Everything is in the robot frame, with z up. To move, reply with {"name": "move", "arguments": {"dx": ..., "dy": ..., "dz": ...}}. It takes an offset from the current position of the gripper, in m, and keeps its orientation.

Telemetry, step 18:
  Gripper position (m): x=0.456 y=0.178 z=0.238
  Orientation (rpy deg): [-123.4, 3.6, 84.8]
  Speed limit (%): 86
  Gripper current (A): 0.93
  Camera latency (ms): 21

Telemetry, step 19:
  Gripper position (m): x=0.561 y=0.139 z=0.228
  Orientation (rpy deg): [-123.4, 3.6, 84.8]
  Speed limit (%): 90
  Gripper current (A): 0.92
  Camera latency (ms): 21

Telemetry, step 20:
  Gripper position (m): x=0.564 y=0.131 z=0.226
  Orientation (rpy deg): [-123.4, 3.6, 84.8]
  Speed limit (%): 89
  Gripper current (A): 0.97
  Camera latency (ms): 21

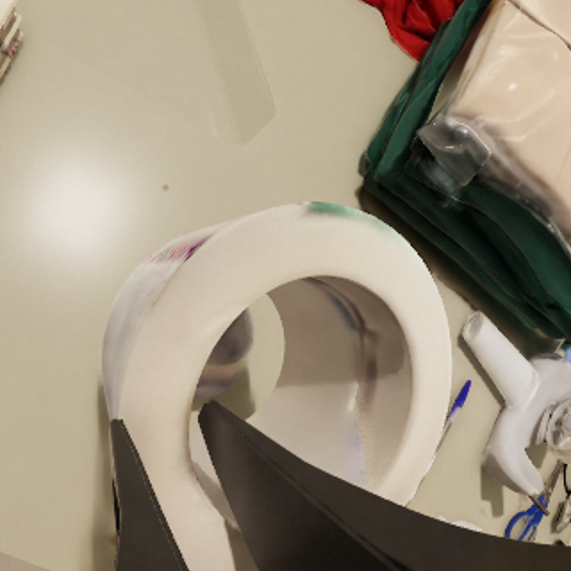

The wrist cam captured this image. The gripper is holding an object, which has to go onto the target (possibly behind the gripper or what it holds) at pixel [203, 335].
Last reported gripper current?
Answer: 0.97 A
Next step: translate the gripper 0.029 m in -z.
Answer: {"name": "move", "arguments": {"dx": 0.000, "dy": 0.000, "dz": -0.029}}
